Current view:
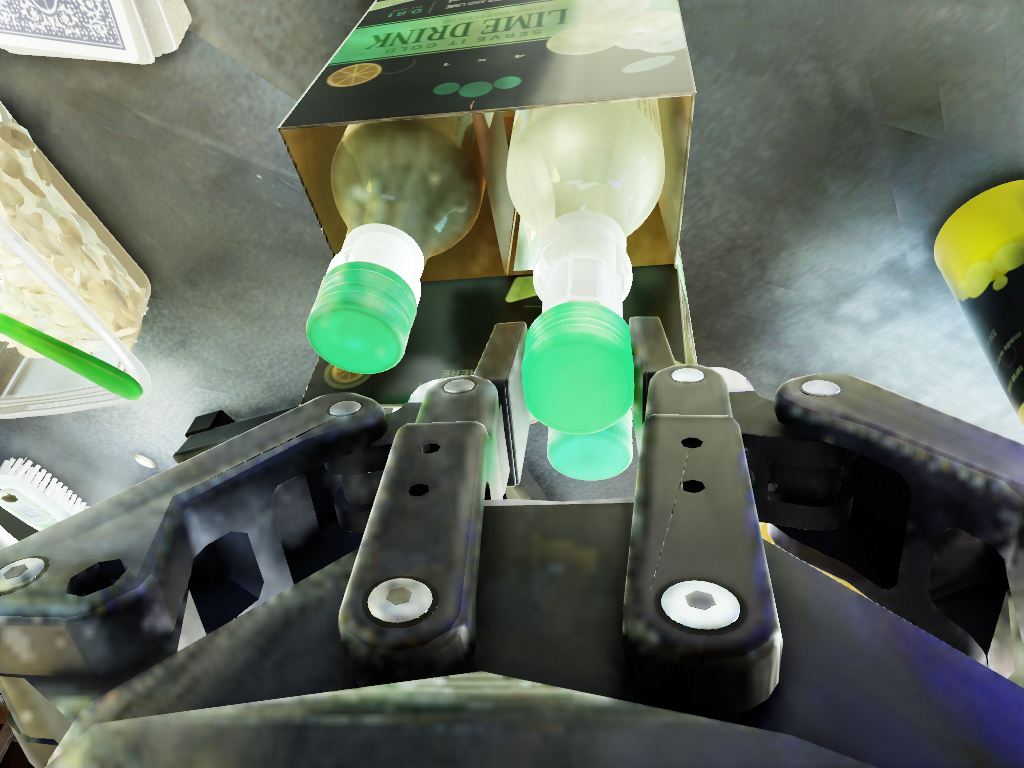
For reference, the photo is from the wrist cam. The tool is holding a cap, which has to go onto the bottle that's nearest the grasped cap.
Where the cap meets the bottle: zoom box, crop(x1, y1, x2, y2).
crop(490, 260, 680, 450)
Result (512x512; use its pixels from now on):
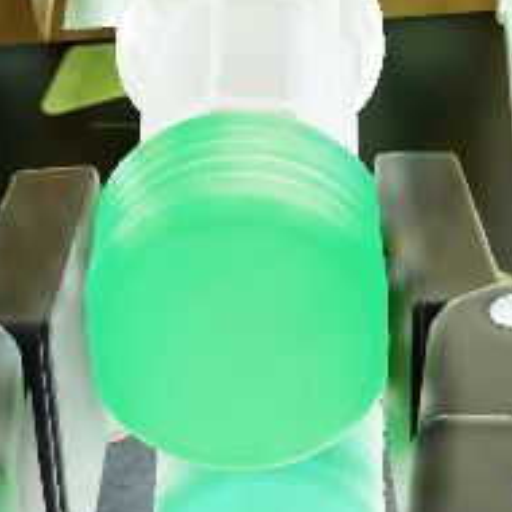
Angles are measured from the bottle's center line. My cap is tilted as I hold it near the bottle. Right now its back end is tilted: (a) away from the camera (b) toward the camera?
b
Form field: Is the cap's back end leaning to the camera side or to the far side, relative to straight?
The back end leans 17° to the camera side.
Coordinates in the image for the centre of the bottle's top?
(245, 177)
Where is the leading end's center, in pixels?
(241, 237)
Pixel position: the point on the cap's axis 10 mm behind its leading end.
(238, 295)
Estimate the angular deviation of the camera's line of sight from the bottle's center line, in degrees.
43
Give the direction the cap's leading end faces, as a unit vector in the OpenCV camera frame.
[0.11, -0.52, 0.85]
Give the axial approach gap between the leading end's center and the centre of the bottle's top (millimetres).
8
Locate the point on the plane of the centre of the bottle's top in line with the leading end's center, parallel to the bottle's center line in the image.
(242, 175)
